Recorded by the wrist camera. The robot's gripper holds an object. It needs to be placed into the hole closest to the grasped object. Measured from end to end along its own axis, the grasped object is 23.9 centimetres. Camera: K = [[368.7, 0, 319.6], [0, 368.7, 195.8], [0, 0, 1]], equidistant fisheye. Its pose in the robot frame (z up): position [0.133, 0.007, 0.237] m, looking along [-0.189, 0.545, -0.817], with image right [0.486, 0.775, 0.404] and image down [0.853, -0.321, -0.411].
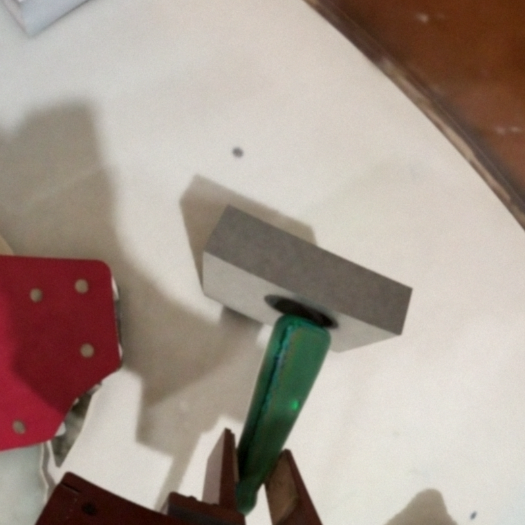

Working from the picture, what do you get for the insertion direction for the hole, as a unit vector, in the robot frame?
[-0.61, 0.79, 0.00]
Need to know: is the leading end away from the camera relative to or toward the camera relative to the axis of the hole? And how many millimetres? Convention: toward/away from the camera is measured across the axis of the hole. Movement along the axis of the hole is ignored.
away, 8 mm
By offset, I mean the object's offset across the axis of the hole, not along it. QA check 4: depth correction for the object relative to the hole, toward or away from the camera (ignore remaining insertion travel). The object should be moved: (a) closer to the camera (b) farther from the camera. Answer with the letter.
a
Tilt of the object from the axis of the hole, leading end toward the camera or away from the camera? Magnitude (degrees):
0 degrees
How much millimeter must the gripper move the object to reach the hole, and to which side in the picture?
5 mm to the left
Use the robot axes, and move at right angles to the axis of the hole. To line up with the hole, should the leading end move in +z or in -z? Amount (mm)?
+z, 6 mm
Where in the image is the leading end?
(306, 324)
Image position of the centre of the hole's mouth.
(301, 313)
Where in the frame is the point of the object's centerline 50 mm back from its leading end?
(272, 413)
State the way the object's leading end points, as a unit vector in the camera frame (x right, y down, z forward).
[0.32, -0.78, 0.54]
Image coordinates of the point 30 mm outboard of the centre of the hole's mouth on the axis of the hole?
(280, 367)
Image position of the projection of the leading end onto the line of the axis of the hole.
(299, 317)
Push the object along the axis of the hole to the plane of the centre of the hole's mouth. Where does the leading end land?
(308, 319)
